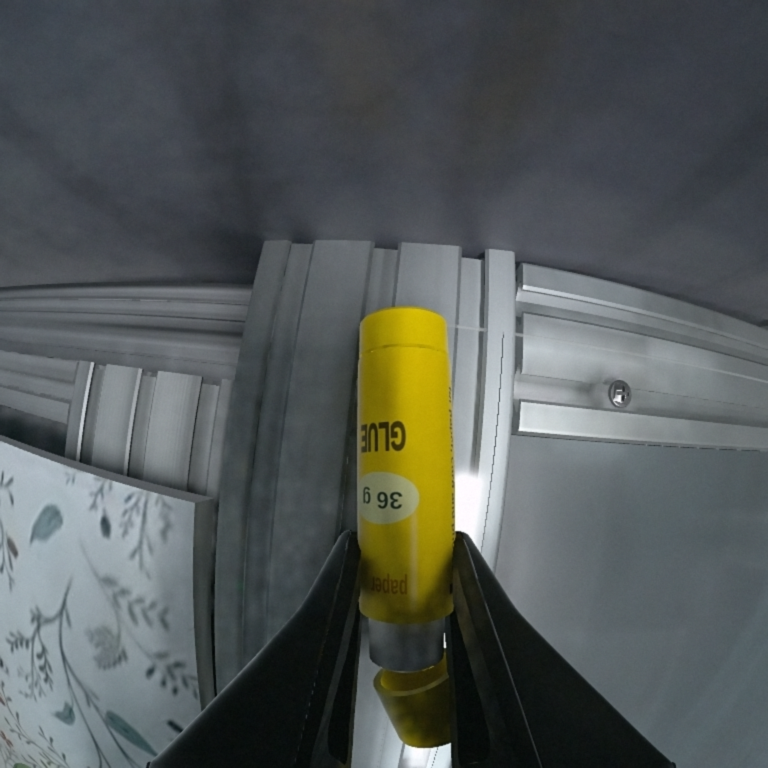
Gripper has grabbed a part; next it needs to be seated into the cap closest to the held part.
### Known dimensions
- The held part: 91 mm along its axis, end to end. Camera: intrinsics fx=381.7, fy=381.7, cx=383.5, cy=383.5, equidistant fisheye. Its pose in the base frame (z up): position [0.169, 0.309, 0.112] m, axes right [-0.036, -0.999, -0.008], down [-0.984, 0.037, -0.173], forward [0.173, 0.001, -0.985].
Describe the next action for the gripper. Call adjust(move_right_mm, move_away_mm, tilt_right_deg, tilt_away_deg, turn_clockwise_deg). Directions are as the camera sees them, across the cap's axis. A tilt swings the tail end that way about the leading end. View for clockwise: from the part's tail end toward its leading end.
adjust(1.0, 5.3, -19, 2, 0)
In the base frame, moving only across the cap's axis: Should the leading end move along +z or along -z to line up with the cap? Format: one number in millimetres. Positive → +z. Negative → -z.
-5
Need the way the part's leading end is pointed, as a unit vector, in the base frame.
[-1.00, 0.03, 0.07]
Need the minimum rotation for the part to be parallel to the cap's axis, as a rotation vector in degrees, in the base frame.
[1, 0, 19]
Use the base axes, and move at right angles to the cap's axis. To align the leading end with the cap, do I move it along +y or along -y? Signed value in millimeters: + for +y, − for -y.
0
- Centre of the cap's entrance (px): [415, 670]
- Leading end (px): [406, 657]
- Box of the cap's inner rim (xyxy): [380, 651, 451, 691]
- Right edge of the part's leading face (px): [442, 654]
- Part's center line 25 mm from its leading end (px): [406, 572]
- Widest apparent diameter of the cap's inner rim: 75 px
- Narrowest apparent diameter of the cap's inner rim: 34 px
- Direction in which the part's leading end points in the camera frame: [0.01, 0.97, -0.24]
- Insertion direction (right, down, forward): [0.34, 0.92, -0.22]
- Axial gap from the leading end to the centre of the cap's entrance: 8 mm
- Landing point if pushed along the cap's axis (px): [415, 679]
